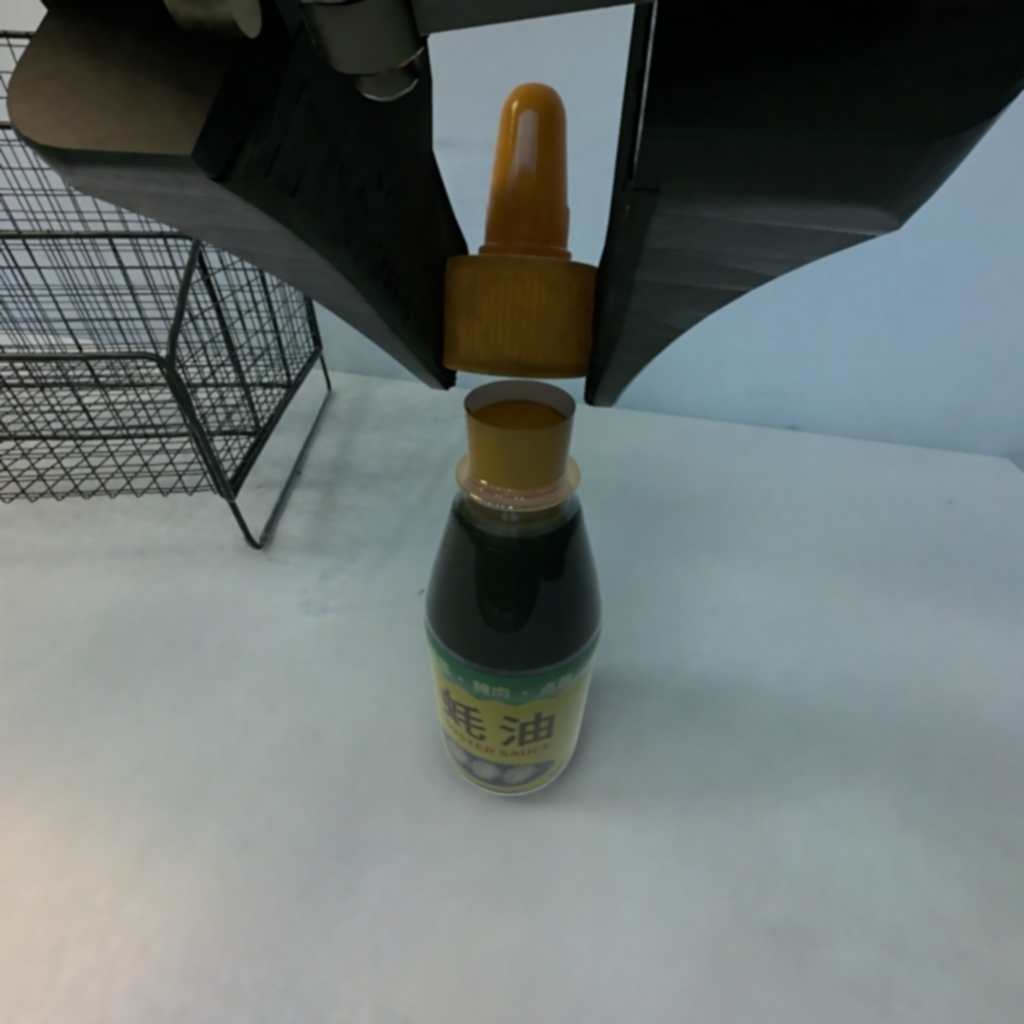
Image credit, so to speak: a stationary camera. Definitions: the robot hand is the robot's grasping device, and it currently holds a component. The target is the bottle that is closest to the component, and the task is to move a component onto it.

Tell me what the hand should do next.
Tilt the component's rear end 2° to the left and 16° toward the viewer, pivoting on its leading end. Shift the component 3.2 mm away from the viewer. Then guide it straight on.

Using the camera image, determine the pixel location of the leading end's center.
(517, 368)

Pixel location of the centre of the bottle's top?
(519, 402)

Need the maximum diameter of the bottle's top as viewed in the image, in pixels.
113

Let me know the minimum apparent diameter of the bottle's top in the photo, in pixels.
51

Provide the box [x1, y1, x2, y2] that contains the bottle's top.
[463, 379, 576, 430]

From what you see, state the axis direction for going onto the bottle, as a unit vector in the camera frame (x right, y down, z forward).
[-0.02, 0.78, 0.63]

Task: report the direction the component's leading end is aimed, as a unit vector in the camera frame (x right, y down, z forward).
[-0.06, 0.92, 0.39]

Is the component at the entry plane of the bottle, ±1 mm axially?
No

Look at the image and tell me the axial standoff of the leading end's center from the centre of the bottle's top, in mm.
9.2

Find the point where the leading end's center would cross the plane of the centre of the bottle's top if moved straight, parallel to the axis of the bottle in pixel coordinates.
(516, 409)

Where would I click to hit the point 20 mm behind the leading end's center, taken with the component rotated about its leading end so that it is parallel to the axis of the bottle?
(520, 261)
